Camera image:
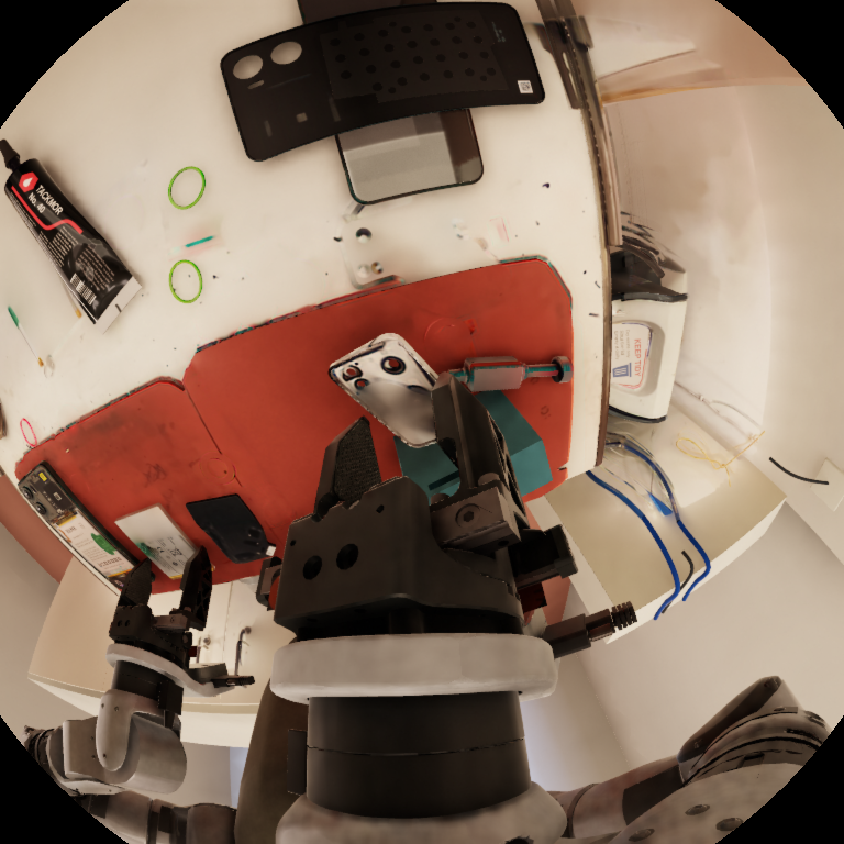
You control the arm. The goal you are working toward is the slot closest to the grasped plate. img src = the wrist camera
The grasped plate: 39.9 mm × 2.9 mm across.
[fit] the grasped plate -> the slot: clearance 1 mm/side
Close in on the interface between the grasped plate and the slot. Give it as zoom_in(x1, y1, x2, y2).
zoom_in(260, 290, 580, 610)
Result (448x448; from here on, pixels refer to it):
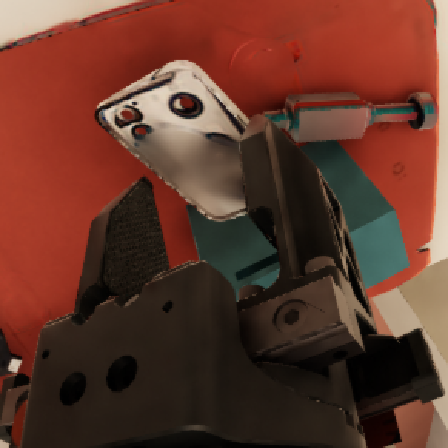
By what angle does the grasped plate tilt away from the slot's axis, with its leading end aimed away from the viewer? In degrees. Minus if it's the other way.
3
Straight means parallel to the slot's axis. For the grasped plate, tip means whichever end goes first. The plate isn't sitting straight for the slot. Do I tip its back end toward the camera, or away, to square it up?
Away
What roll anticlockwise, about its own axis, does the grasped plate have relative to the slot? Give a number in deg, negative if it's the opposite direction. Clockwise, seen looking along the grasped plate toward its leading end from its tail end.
-26
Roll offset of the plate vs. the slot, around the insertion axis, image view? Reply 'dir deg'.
cw 26
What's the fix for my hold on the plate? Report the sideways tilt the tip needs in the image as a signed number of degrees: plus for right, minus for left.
-14°
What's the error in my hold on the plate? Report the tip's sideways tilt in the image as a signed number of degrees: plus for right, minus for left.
14°
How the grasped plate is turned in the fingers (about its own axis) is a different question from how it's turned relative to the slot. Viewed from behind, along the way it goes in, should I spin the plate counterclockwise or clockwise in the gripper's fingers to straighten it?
counterclockwise
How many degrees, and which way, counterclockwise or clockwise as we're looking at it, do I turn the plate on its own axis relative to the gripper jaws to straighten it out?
15 degrees counterclockwise
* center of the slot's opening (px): [285, 253]
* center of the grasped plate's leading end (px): [259, 206]
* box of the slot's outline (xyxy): [234, 224, 337, 281]
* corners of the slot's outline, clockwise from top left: [234, 273], [332, 224], [337, 231], [237, 281]
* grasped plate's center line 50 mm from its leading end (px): [163, 113]
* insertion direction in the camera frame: [0.41, 0.73, 0.55]
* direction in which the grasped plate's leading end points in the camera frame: [0.60, 0.57, 0.57]
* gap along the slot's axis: 24.9 mm
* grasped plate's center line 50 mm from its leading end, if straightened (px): [196, 86]
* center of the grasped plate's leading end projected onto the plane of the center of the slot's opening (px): [284, 253]
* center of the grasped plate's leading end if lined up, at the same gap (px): [261, 206]
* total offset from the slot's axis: 0.5 mm
